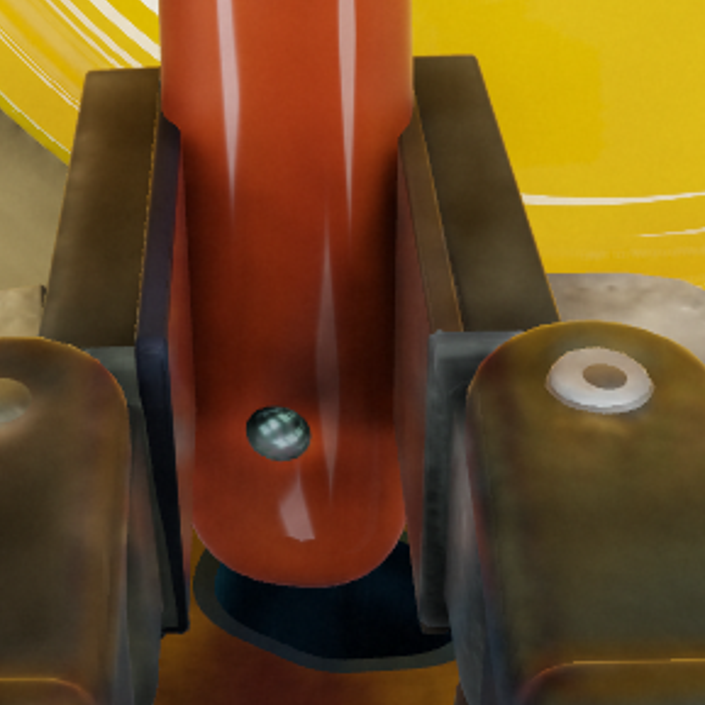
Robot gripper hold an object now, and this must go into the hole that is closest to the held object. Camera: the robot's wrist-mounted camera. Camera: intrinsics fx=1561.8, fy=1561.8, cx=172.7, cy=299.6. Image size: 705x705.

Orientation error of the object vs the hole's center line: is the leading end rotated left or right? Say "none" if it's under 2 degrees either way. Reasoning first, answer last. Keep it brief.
Leading end at (299, 568)
30 mm back along its center line: (288, 224)
If it were straight, that would be at (321, 226)
The difference has a component of 32.9 px left
At about 14.41 px/mm, that's 32.9 / 14.41 = 2.3 mm
Its tail end leans asin(2.3 / 30) = 4° that way, so its leading end points right
=> Right
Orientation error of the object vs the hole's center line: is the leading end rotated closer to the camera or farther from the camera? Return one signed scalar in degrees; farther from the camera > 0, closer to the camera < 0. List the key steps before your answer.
Leading end at (299, 568)
30 mm back along its center line: (288, 224)
If it were straight, that would be at (321, 226)
The difference has a component of 0.9 px farther from the camera
At about 6.31 px/mm, that's 0.9 / 6.31 = 0.1 mm
Its tail end leans asin(0.1 / 30) = 0° that way
=> 0
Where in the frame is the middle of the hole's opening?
(341, 588)
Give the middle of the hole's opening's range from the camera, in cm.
12.6 cm
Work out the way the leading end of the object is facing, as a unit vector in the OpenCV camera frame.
[0.06, 0.88, 0.47]
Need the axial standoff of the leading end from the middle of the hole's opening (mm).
1.7
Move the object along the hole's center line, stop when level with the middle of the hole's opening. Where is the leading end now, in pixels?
(298, 586)
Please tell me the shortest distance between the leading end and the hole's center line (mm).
3.4
